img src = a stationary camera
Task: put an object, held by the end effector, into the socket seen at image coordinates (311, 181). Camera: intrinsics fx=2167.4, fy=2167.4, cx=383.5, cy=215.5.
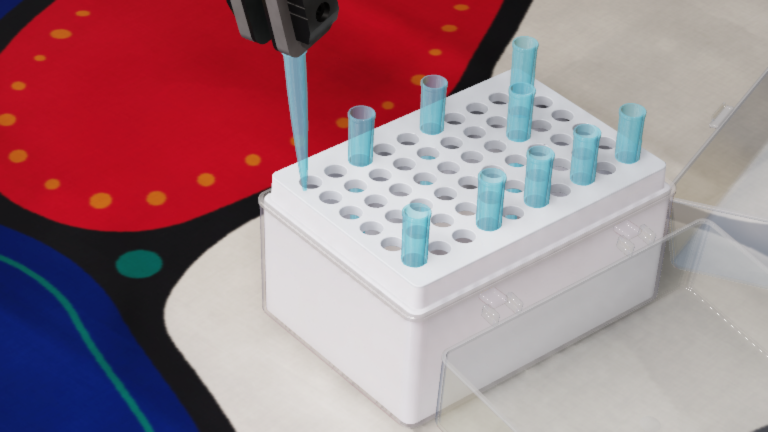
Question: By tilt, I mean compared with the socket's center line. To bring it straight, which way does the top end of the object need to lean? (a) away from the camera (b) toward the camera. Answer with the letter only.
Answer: b

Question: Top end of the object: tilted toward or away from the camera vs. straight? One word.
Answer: away

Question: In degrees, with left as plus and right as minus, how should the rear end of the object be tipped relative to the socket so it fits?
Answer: -4°

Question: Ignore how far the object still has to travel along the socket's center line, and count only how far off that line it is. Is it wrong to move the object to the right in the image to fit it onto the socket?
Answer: No

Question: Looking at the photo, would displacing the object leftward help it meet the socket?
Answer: No

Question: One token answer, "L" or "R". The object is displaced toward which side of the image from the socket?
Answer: L

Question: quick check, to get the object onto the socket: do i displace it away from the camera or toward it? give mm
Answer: away from the camera, 5 mm

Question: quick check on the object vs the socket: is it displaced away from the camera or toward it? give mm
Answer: toward the camera, 5 mm
